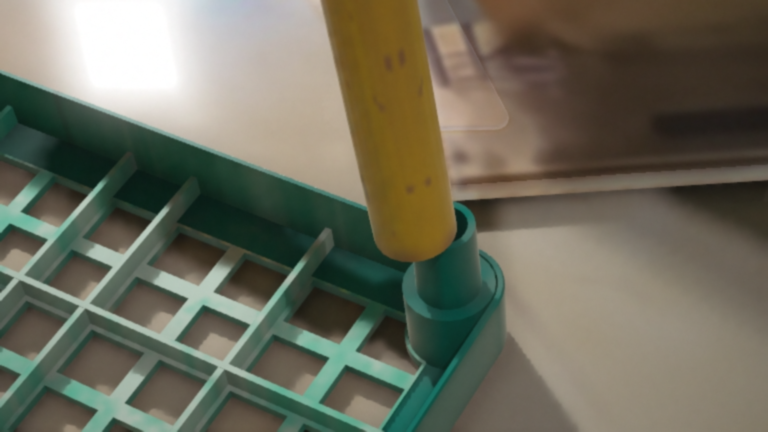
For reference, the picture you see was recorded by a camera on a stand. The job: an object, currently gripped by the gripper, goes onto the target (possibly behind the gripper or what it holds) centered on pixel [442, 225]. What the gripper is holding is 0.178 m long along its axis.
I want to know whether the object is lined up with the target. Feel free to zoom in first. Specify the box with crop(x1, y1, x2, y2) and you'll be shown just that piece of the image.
crop(210, 0, 530, 320)
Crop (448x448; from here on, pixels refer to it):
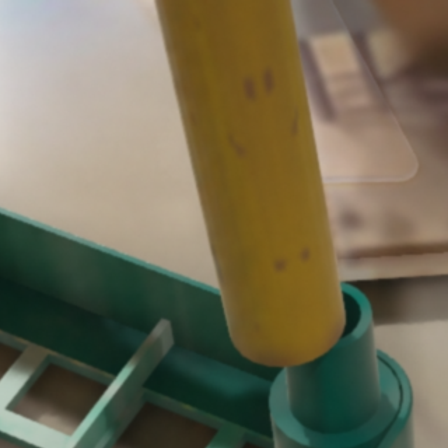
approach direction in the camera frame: [0.09, 0.66, 0.74]
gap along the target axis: 3.1 mm
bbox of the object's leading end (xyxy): [229, 281, 345, 367]
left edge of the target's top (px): (279, 320)

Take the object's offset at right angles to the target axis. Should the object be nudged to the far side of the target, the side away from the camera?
Yes

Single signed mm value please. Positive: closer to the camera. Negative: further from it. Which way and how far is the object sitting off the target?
3.7

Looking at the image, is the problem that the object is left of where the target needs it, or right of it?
It's left of it.

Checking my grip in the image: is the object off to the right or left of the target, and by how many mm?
Left, 6.5 mm
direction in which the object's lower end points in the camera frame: [0.15, 0.69, 0.71]
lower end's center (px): (287, 323)
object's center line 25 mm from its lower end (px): (265, 216)
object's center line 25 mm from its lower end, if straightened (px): (274, 220)

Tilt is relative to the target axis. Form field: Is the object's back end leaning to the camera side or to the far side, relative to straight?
The back end leans 3° to the far side.
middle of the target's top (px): (325, 315)
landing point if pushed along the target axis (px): (289, 335)

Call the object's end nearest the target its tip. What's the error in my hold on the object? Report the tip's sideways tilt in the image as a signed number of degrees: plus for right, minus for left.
3°

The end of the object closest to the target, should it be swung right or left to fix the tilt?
It should be swung left.
